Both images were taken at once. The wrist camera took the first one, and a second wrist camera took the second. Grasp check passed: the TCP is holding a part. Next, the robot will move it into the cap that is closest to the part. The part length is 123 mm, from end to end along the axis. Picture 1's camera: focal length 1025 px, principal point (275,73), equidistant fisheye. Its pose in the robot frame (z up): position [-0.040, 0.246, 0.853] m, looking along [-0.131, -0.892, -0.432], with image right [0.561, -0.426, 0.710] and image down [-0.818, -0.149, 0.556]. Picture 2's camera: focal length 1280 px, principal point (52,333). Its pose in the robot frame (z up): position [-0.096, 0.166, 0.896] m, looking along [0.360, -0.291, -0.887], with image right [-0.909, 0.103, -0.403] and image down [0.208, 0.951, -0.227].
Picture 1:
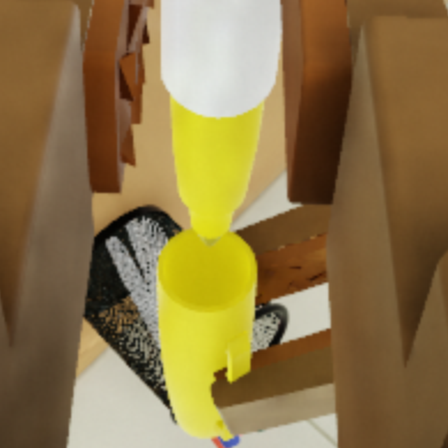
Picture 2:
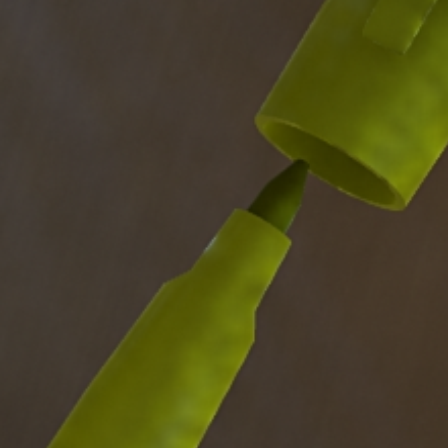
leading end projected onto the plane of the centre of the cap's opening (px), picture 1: (209,244)
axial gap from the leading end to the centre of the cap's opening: 0 mm
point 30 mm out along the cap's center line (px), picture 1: (209,131)
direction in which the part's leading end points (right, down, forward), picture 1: [-0.08, 0.63, 0.78]
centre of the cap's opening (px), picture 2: (329,163)
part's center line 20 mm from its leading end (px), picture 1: (214,160)
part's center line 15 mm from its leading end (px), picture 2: (201,323)
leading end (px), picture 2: (303,162)
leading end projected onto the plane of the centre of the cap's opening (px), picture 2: (305,160)
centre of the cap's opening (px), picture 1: (207,268)
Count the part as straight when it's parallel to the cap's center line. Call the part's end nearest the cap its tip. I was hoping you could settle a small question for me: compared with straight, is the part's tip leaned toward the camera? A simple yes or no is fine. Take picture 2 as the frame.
No
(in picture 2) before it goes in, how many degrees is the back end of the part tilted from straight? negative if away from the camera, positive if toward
+2°
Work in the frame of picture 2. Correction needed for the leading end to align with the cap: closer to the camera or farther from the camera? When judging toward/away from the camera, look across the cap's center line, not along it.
closer
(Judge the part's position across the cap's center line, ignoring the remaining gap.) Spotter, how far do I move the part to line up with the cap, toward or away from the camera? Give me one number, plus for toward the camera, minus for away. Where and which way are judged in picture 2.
+3 mm
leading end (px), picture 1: (209,243)
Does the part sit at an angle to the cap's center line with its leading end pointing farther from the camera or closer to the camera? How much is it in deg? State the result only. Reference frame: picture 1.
1 degree farther
